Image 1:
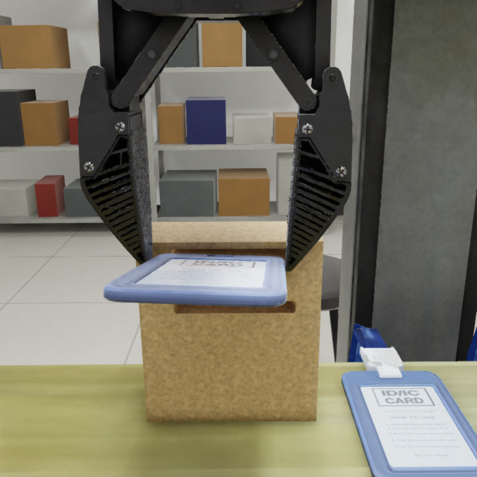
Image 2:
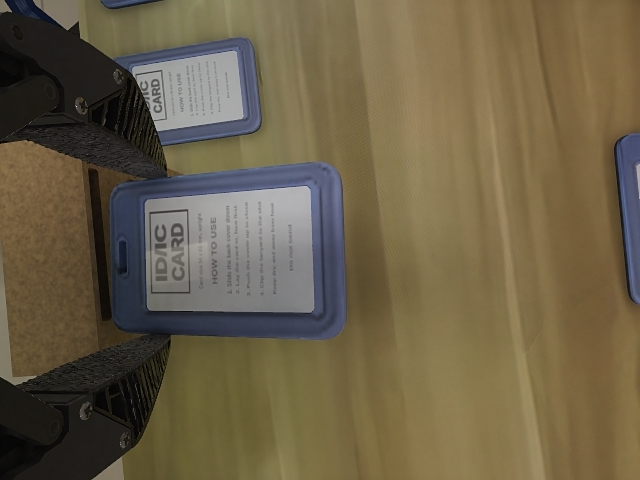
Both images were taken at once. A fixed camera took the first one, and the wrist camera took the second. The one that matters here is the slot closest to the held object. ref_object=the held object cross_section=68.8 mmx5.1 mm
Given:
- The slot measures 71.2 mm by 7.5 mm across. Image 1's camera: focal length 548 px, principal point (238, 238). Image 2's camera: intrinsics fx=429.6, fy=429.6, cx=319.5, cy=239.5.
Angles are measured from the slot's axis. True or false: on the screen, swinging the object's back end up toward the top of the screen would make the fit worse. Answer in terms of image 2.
False
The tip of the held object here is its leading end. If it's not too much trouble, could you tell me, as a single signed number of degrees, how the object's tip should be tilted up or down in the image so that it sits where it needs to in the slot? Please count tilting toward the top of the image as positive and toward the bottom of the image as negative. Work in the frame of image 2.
-3.1°
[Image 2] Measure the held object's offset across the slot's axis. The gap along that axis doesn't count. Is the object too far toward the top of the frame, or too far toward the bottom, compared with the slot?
Too far toward the bottom
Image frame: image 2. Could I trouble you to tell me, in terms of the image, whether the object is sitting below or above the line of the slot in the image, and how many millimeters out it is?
Below, 6.7 mm
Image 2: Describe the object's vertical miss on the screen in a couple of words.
Too far down
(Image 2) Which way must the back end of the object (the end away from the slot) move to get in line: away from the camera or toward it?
Away from the camera
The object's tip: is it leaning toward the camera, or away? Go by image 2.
away
